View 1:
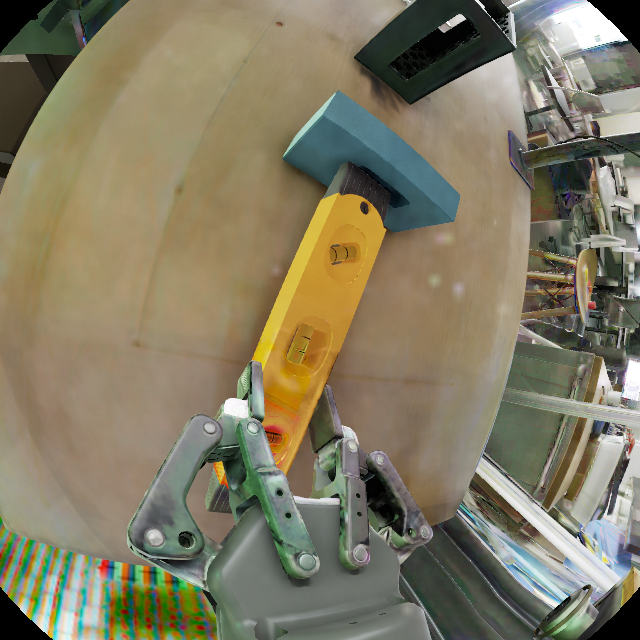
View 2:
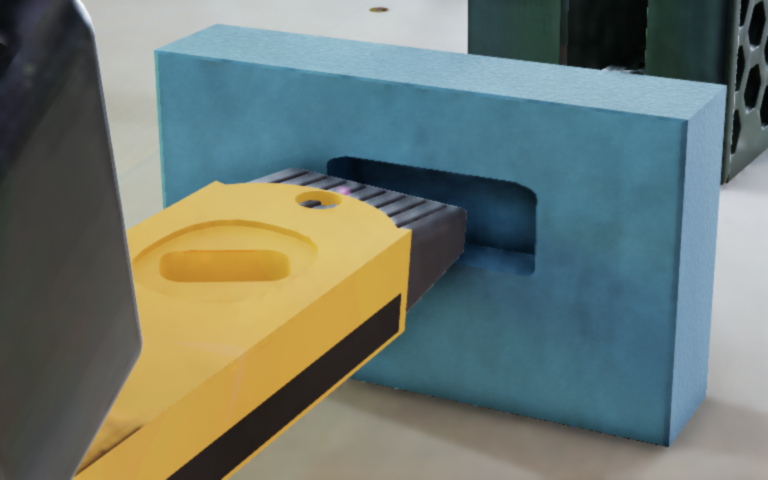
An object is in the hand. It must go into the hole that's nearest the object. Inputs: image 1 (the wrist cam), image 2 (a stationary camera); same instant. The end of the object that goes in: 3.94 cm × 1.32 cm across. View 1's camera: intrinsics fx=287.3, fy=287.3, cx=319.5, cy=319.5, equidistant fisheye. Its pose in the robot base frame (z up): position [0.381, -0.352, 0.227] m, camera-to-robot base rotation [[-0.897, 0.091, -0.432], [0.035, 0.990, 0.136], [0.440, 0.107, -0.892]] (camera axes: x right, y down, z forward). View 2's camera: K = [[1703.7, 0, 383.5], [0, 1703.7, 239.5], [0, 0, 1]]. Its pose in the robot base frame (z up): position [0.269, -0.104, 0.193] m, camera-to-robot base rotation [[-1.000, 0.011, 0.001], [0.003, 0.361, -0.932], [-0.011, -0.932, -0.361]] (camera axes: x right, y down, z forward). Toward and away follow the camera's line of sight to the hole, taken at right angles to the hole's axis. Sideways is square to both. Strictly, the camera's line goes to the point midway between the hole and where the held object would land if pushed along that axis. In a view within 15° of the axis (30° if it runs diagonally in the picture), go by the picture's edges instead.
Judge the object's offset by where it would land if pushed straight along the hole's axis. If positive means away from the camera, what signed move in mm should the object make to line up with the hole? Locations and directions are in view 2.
-8.7 mm
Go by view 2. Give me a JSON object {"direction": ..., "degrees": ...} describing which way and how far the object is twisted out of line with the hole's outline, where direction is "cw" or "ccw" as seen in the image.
{"direction": "cw", "degrees": 4.4}
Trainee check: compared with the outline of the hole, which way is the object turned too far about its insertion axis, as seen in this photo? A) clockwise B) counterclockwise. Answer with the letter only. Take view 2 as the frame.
A
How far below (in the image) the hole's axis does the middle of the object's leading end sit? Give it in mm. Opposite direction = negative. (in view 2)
-6.8
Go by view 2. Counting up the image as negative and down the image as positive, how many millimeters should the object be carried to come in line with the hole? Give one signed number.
+6.8 mm
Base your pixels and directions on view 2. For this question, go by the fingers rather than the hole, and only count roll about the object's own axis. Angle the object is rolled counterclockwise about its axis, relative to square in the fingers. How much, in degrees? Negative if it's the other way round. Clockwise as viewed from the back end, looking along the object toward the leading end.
-5.3
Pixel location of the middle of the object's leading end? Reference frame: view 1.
[367, 179]
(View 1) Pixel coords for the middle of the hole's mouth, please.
[380, 188]
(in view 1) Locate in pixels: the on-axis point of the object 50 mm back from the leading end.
[341, 242]
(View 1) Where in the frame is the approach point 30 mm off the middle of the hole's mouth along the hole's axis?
[366, 224]
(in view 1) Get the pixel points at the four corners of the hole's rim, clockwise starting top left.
[347, 173], [362, 164], [412, 203], [394, 208]
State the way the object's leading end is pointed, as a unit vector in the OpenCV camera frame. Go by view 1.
[0.37, -0.92, 0.08]
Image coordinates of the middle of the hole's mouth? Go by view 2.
[428, 214]
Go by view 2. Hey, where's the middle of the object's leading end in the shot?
[377, 207]
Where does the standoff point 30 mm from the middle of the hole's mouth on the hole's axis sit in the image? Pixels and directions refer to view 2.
[357, 266]
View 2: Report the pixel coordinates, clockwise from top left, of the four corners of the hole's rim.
[326, 153], [537, 185], [534, 277], [328, 241]
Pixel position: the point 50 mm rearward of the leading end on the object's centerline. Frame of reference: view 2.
[246, 297]
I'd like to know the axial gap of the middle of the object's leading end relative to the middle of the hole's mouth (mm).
0.1 mm
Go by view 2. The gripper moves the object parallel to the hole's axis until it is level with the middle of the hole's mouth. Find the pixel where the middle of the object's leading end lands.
[377, 207]
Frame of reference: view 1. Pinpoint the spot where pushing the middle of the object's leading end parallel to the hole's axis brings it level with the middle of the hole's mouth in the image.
[367, 179]
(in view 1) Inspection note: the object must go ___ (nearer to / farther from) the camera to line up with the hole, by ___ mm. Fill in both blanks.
Farther from, 4.6 mm
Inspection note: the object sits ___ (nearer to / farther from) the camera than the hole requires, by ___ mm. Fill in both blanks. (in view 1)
Nearer to, 4.6 mm
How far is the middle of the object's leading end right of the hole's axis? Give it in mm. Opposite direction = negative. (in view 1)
-10.1
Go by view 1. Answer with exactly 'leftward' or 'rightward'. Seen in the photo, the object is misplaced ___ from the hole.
leftward
